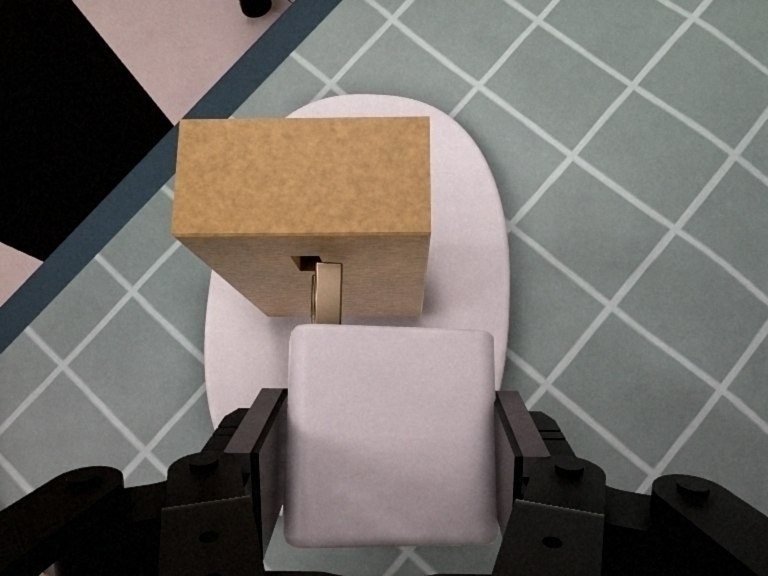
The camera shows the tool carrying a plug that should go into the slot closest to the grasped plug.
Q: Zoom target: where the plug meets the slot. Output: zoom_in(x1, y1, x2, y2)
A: zoom_in(160, 120, 470, 430)
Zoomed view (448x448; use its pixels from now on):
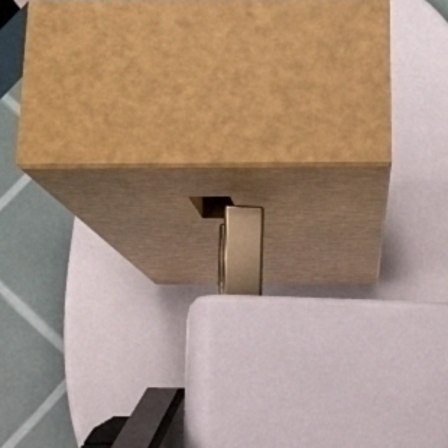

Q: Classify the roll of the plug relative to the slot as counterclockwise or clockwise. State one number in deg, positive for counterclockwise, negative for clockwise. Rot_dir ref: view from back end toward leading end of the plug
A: -12

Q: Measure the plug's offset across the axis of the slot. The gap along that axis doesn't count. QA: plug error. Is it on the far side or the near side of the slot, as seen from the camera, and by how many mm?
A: Near side, 8.7 mm

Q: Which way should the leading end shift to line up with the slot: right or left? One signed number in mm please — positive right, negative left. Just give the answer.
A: -4.3

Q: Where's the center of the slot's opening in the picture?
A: (215,207)

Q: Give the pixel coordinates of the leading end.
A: (241,215)

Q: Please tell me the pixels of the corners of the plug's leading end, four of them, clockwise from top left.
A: (224,203), (264,205), (255,226), (219,224)

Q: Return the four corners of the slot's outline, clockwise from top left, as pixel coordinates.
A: (188,196), (229,196), (240,218), (202,218)

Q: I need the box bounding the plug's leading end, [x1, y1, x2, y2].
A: [219, 203, 264, 226]

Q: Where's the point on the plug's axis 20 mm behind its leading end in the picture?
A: (237,336)

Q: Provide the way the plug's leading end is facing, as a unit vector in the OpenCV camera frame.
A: [0.01, -0.98, 0.22]

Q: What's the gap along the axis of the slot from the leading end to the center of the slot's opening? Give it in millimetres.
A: 3.5 mm

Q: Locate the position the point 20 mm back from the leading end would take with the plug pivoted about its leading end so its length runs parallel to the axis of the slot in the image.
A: (238,336)

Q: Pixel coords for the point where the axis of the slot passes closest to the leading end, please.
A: (214,227)

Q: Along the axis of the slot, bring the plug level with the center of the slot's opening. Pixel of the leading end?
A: (241,195)
